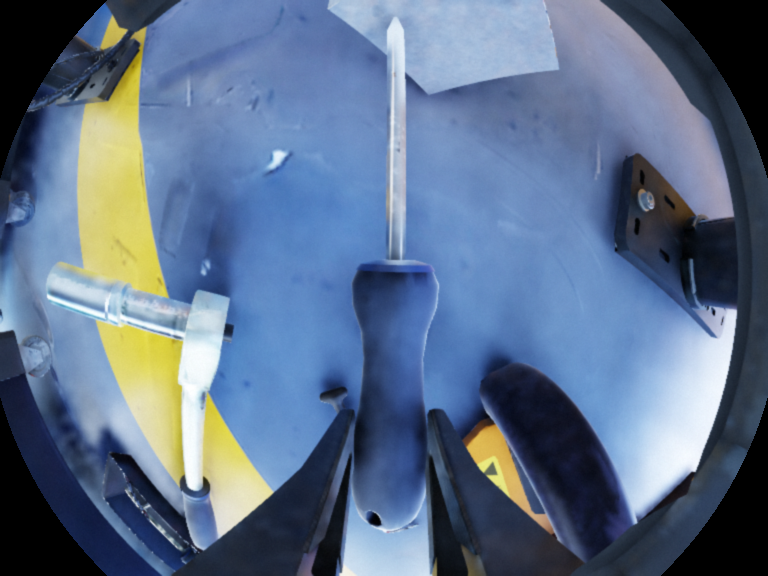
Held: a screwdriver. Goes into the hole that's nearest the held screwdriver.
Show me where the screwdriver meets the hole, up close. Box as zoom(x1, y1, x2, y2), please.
zoom(330, 0, 430, 100)
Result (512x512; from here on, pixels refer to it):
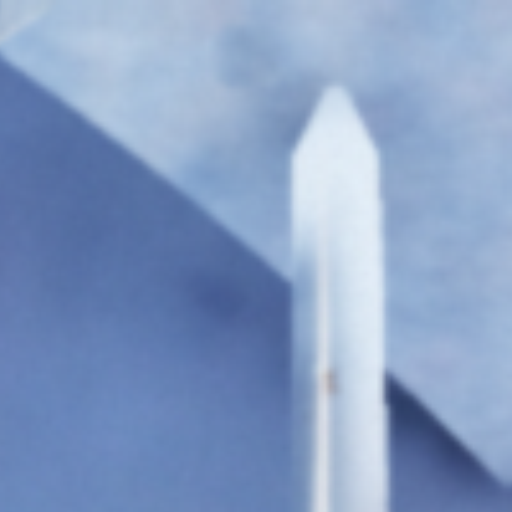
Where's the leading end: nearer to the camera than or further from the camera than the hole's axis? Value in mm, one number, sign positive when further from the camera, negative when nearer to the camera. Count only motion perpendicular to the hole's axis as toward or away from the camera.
3.4
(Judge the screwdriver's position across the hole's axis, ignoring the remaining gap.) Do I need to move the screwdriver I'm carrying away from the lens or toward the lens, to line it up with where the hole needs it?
I need to move it toward the lens.
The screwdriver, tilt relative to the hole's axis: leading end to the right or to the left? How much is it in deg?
0.0°
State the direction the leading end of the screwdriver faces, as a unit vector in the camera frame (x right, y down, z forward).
[0.01, -0.99, -0.13]
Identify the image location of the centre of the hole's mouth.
(248, 56)
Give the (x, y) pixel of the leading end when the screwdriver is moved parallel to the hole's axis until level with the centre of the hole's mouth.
(335, 89)
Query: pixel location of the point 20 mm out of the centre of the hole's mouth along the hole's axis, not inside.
(241, 214)
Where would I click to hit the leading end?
(335, 91)
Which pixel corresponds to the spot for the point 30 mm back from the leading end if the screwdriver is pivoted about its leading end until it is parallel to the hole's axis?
(338, 349)
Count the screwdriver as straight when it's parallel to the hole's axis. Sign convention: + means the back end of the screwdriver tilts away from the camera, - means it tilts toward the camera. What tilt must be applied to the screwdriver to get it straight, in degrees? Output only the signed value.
-4.2
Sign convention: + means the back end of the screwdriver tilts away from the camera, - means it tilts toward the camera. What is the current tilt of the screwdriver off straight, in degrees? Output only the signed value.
+4.2
